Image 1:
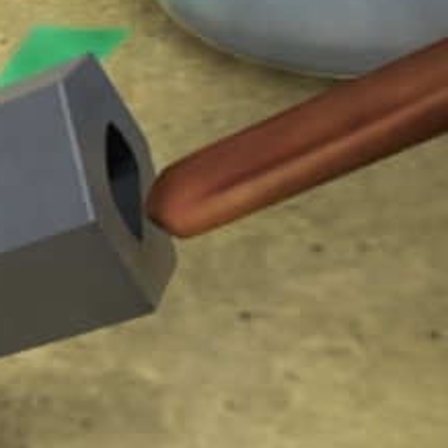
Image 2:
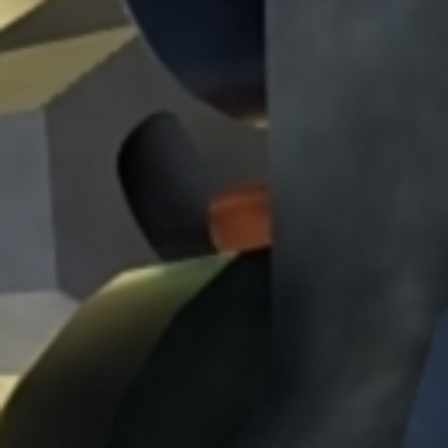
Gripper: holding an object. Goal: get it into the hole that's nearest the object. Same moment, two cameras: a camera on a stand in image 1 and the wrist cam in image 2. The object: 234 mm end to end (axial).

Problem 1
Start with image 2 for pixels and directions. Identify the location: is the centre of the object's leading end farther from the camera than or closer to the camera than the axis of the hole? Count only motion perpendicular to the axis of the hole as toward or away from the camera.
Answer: Farther

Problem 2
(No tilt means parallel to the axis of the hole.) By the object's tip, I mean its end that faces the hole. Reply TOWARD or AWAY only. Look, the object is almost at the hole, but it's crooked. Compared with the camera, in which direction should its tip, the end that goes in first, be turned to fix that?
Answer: TOWARD

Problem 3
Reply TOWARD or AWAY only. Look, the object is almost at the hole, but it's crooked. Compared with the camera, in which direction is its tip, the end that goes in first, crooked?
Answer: AWAY
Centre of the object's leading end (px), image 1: x=148, y=214
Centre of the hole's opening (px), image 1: x=123, y=177
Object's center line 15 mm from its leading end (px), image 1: x=256, y=166
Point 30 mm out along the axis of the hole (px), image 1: x=351, y=98
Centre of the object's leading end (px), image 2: x=222, y=240
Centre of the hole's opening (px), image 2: x=171, y=194
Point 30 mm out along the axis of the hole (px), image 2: x=365, y=171
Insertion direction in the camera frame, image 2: [-0.69, 0.05, 0.72]
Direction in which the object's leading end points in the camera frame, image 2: [-0.62, 0.05, 0.78]
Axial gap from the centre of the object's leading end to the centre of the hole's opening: 3 mm
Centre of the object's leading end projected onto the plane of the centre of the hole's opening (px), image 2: x=207, y=241
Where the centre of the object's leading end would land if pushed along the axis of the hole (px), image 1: x=129, y=220
